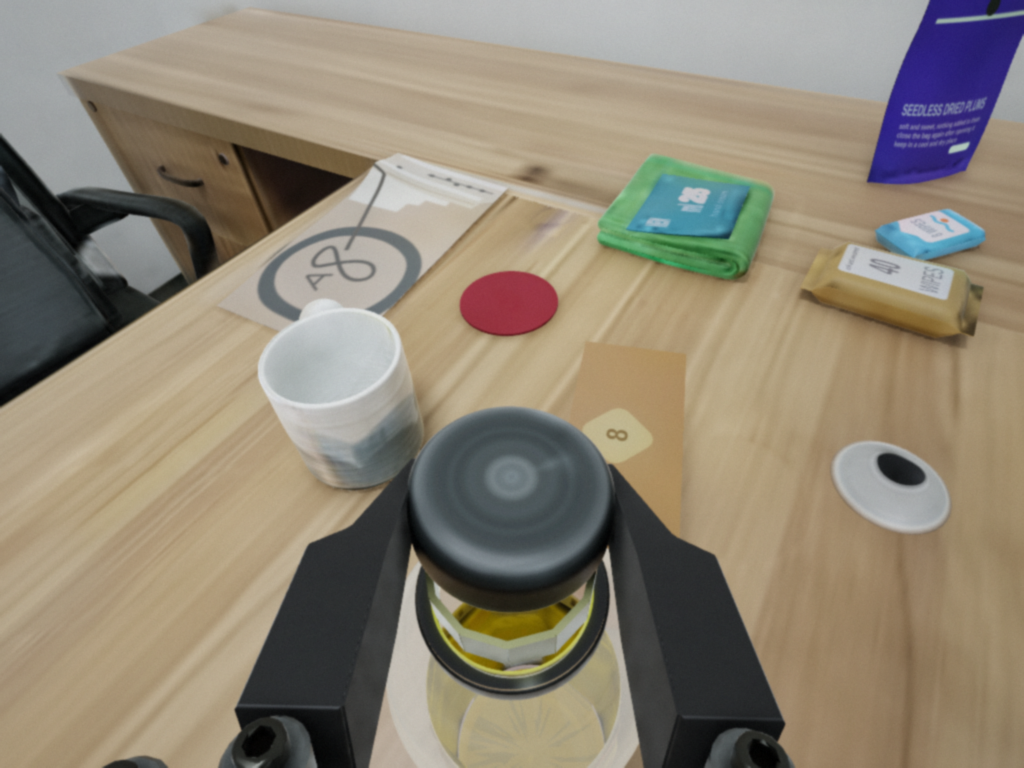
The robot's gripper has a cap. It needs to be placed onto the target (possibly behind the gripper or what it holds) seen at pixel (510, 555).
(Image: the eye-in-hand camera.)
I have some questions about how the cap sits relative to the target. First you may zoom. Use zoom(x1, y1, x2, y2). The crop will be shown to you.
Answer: zoom(320, 310, 720, 710)
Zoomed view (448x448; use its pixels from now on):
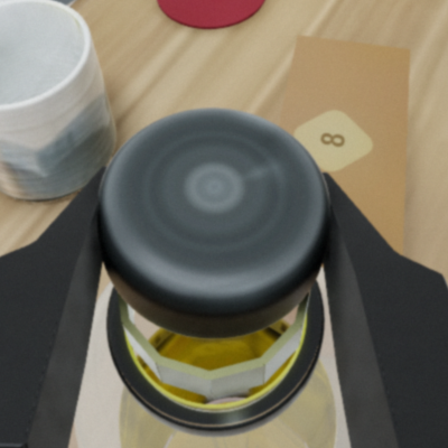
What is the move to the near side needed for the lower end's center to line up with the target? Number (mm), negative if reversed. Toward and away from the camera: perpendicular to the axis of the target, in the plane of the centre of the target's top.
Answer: 7.5
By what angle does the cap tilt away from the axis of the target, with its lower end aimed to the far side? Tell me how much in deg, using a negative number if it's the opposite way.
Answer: -1
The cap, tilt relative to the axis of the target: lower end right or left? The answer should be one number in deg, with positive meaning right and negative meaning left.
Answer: -4
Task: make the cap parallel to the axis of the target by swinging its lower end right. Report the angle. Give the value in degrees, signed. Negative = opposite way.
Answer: 4
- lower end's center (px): (212, 228)
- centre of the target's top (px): (213, 275)
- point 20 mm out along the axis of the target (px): (207, 218)
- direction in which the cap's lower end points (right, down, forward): [-0.02, 0.69, 0.72]
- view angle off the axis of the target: 25°
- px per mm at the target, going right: 5.6
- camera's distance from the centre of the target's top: 11.7 cm
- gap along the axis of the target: 3.2 mm
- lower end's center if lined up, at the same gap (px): (212, 267)
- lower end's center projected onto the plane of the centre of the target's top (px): (213, 237)
